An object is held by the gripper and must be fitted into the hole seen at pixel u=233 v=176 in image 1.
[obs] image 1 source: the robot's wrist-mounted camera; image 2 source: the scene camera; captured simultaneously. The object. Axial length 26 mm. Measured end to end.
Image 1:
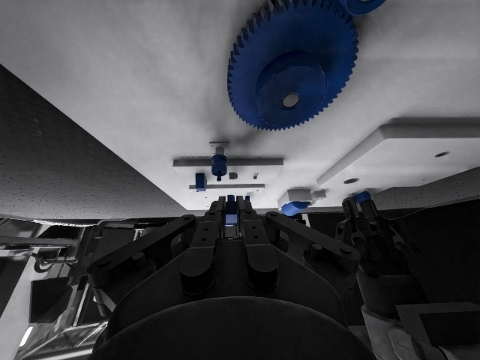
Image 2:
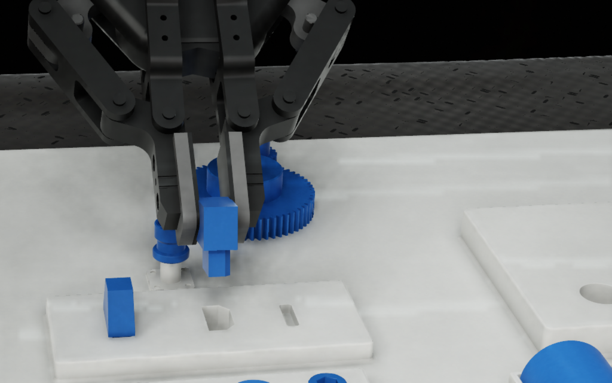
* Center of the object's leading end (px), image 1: [231, 198]
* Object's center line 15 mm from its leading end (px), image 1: [231, 209]
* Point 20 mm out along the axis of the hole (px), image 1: [233, 192]
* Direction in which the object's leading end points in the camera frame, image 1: [-0.06, -0.77, 0.64]
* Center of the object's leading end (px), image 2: [216, 271]
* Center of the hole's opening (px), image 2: [218, 317]
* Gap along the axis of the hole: 24.7 mm
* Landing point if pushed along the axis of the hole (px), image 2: [214, 331]
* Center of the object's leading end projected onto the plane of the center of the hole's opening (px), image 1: [230, 179]
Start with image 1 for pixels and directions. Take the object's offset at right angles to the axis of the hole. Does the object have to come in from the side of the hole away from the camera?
Yes
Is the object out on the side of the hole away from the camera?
Yes
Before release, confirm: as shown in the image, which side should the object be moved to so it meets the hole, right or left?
Right
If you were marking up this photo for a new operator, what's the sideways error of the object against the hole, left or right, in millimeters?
Left, 2.8 mm
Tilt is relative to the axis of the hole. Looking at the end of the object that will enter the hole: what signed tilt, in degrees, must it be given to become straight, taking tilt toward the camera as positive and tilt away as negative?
15.3°
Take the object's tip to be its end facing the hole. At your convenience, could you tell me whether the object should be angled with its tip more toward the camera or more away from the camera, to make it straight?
Toward
